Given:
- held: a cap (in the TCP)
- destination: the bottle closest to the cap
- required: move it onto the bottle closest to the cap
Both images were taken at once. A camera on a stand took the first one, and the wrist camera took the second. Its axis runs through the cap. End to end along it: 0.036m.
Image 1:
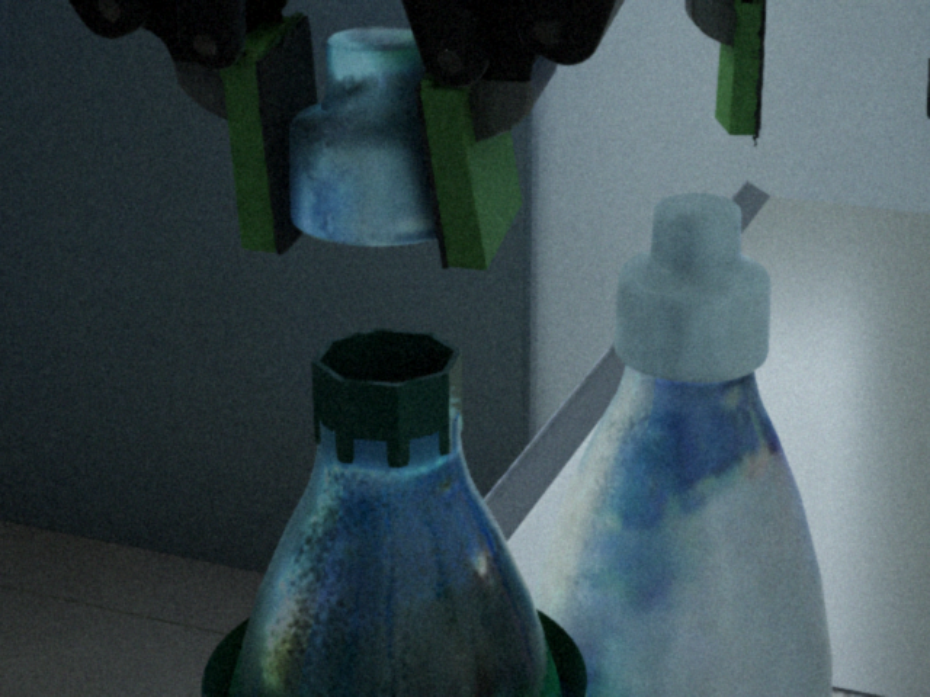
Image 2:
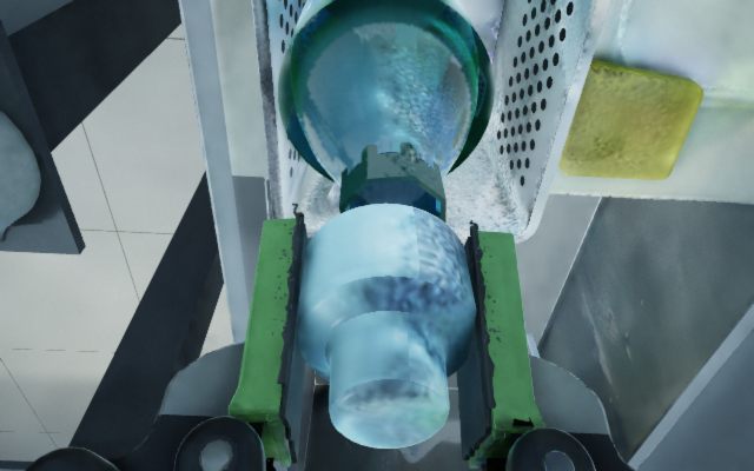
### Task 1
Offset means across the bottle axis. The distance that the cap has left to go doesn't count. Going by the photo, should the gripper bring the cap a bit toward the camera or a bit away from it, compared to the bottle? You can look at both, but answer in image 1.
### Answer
A bit toward the camera, 7.5 mm.
